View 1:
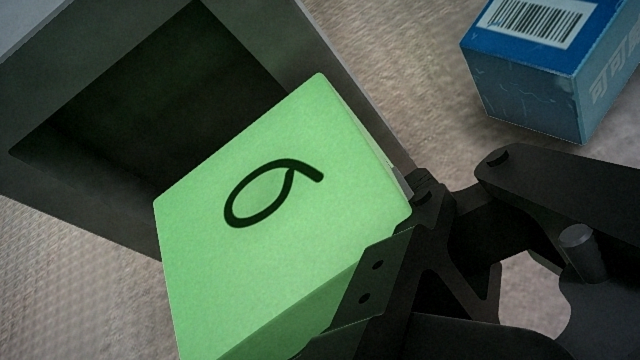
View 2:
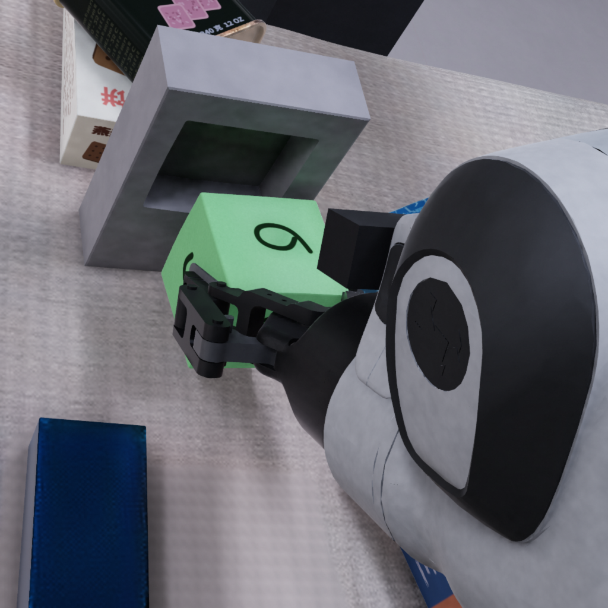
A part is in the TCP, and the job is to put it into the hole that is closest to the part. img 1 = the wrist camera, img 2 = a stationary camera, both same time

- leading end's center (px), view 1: (289, 188)
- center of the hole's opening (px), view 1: (183, 142)
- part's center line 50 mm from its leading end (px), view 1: (336, 296)
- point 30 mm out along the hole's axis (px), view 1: (201, 208)
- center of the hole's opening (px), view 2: (228, 174)
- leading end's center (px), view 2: (236, 236)
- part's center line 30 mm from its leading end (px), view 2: (249, 277)
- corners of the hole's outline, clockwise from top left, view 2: (184, 119), (320, 139), (266, 221), (140, 208)
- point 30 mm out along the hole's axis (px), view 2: (237, 219)
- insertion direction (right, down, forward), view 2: [-0.19, -0.85, 0.49]
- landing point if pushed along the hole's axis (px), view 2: (232, 216)
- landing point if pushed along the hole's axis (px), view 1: (278, 162)
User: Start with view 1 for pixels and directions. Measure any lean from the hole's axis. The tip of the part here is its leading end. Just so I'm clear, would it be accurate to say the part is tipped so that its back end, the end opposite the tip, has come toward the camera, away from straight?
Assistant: Yes
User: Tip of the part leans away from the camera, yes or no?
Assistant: Yes
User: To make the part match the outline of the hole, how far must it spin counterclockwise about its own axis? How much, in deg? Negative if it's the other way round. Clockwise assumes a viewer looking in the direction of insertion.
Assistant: 0.5
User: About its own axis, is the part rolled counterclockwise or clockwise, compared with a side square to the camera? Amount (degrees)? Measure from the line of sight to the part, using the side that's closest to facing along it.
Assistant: counterclockwise, 17.5°
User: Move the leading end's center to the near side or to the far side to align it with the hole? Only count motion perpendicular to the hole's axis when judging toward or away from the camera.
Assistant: near side
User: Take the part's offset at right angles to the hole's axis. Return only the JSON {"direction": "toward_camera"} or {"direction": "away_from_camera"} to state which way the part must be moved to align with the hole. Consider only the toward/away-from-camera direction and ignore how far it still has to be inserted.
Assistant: {"direction": "toward_camera"}
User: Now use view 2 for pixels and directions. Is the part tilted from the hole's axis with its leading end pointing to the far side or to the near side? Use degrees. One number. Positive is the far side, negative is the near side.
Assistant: 4.2
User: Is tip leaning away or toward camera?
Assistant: away
